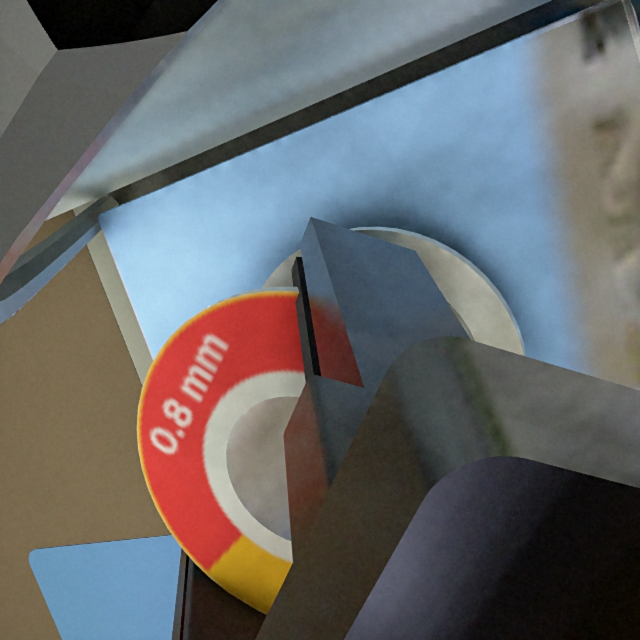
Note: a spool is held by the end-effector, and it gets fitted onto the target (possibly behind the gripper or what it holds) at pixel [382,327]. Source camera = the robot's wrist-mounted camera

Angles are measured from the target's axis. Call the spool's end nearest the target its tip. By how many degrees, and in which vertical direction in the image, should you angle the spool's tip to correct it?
2° down
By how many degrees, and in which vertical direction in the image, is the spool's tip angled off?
2° up
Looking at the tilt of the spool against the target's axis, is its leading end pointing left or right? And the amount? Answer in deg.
Left, 3 deg
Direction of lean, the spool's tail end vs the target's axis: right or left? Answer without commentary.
Right
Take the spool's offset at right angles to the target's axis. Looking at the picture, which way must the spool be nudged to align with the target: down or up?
Up
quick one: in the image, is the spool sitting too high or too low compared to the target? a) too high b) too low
b
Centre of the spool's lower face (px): (380, 367)
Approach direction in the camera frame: [0.40, -0.27, 0.88]
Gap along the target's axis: 3.2 mm
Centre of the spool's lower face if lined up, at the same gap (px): (376, 332)
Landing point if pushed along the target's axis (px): (386, 361)
